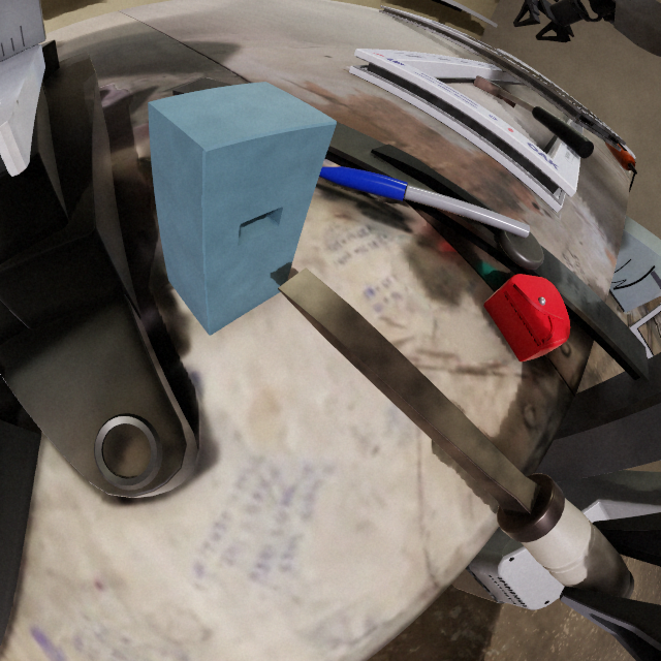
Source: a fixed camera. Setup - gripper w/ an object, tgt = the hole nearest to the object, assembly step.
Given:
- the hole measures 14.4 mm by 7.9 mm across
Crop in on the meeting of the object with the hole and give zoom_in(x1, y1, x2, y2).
zoom_in(170, 170, 420, 420)
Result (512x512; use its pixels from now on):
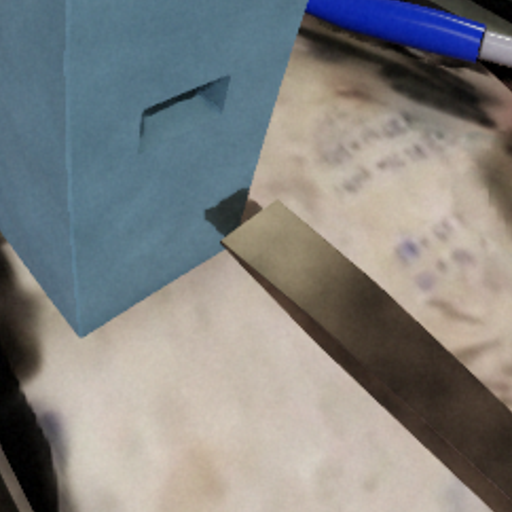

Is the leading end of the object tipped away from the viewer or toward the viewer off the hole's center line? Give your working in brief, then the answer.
If it were straight, the object would be seen about 68° from end-on
It's seen about 74° from end-on
Its rear end leans 74 - 68 = 6° away from the viewer, so its leading end points toward the viewer
Final answer: Toward

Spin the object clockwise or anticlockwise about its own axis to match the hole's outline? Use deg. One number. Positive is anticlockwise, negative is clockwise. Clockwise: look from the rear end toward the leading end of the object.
-1

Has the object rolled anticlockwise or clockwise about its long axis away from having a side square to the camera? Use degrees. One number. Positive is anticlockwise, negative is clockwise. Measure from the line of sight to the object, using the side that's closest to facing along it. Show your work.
Across its leading end, its midline runs from (220, 241) to (276, 200)
Square to the camera, that would run from (221, 250) to (277, 190)
So it's rolled about 34° clockwise
Final answer: -34

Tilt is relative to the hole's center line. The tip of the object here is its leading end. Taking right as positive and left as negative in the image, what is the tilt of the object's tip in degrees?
-2°

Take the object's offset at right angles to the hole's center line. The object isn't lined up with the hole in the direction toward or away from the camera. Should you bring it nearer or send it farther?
Farther
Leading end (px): (249, 220)
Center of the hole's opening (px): (184, 113)
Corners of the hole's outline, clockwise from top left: (141, 110), (231, 73), (221, 115), (137, 154)
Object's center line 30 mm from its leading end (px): (432, 394)
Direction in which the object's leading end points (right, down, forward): [-0.72, -0.69, 0.08]
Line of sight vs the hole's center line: 57 degrees

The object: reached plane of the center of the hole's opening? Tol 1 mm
No
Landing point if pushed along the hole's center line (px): (161, 130)
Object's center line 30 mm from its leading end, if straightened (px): (426, 403)
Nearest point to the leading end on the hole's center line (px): (273, 200)
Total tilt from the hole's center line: 7 degrees
